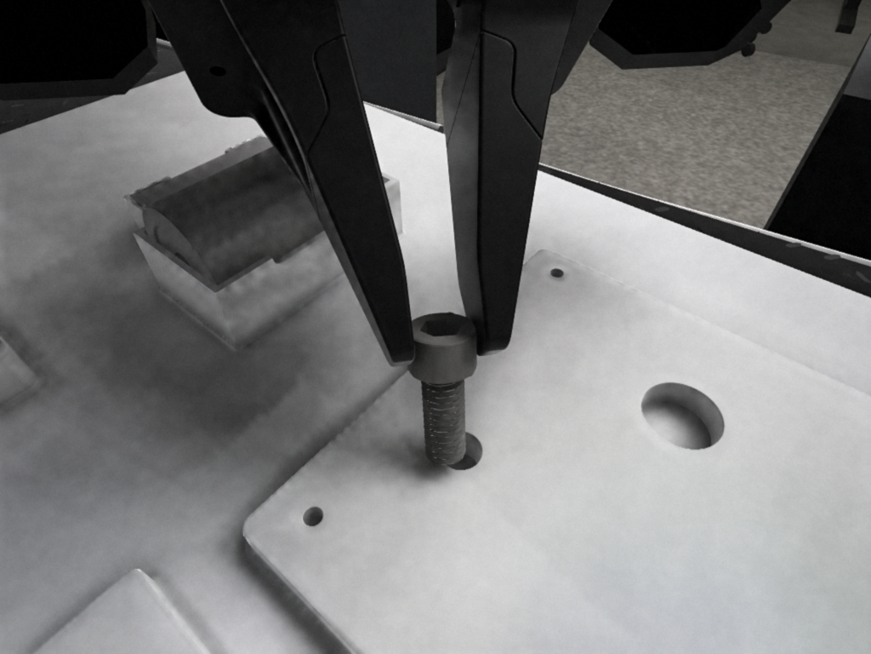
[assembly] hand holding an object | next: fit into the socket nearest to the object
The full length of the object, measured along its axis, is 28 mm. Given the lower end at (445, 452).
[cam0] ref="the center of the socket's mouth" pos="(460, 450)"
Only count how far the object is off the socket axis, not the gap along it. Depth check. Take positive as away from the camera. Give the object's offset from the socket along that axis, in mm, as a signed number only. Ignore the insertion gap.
-3

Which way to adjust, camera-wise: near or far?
Far.

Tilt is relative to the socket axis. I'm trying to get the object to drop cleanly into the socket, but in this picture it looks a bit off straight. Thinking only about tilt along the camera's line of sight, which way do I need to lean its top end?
Toward the camera

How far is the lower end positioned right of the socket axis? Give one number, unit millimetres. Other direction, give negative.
-3

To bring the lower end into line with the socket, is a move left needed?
no

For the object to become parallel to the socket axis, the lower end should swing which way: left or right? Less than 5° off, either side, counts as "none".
none

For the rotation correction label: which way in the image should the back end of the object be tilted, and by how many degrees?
Right, 3°

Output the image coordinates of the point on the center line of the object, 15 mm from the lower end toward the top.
(443, 390)

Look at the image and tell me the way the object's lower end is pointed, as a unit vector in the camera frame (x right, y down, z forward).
[0.04, 0.89, 0.45]

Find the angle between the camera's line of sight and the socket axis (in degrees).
30

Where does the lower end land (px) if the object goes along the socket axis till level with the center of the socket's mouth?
(445, 460)
